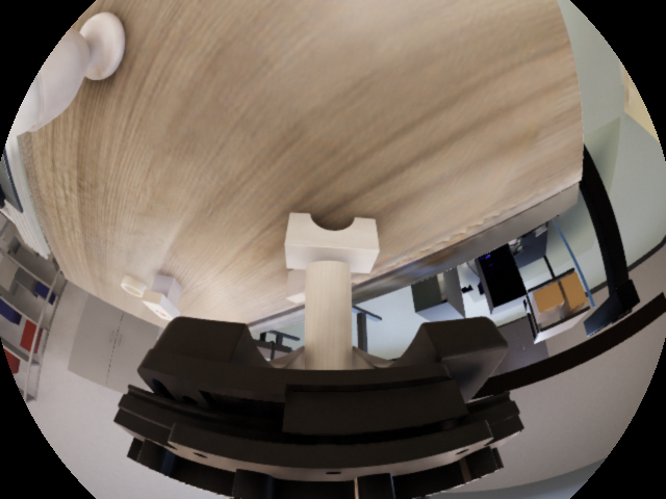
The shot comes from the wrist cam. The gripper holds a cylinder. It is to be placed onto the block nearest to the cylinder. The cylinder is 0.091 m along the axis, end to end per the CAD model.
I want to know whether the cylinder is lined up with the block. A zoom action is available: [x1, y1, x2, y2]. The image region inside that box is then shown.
[220, 170, 440, 390]
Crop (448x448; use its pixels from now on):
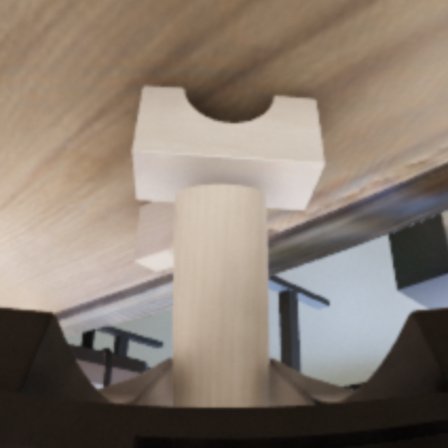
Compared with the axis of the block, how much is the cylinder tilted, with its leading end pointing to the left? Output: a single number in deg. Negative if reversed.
+1.0
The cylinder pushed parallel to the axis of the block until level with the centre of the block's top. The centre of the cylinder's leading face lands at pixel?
(221, 184)
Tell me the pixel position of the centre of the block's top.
(225, 184)
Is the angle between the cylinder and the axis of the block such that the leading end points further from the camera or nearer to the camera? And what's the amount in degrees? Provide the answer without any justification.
16.5 degrees nearer
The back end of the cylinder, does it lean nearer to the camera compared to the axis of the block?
No
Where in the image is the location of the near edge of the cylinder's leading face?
(220, 183)
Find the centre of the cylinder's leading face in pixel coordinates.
(220, 197)
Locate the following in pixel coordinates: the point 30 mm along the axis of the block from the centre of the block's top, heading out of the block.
(224, 266)
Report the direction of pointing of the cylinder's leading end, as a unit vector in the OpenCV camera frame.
[0.00, -0.94, 0.34]
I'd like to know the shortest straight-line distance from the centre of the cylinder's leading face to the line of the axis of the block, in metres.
0.0016
